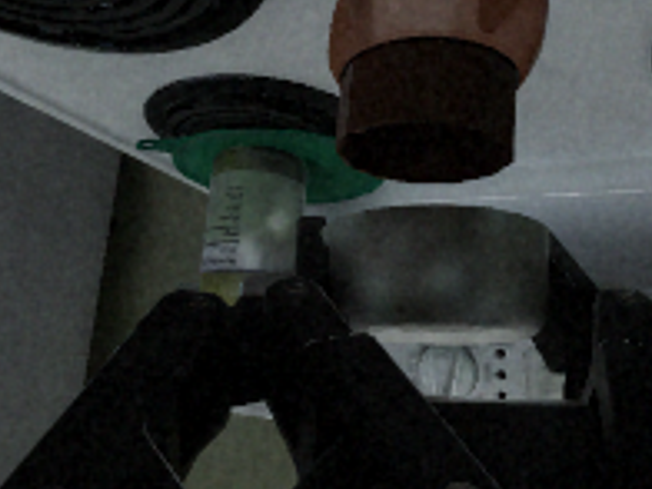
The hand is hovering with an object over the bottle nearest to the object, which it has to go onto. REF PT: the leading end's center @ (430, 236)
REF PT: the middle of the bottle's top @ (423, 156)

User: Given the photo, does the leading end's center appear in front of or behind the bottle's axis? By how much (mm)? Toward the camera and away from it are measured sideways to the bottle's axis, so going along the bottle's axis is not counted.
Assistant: Hard to tell from this view: somewhere between 20.0 mm in front and 9.0 mm in front. I'd look again from closer, or from another side.
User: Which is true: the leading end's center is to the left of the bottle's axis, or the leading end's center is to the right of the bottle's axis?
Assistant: Right
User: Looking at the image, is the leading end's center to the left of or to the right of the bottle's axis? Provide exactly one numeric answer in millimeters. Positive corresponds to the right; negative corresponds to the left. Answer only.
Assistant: +3.1
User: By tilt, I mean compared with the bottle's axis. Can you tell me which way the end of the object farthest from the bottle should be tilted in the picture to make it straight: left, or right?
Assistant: Left
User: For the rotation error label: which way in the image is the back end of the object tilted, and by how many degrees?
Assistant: Right, 3°
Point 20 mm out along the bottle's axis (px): (418, 228)
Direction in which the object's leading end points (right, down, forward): [0.05, -0.97, 0.23]
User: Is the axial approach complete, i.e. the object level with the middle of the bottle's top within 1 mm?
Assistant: No
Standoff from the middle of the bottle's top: 24.8 mm
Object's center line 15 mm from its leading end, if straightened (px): (426, 297)
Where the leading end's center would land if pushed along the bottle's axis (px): (436, 141)
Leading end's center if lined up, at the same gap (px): (417, 245)
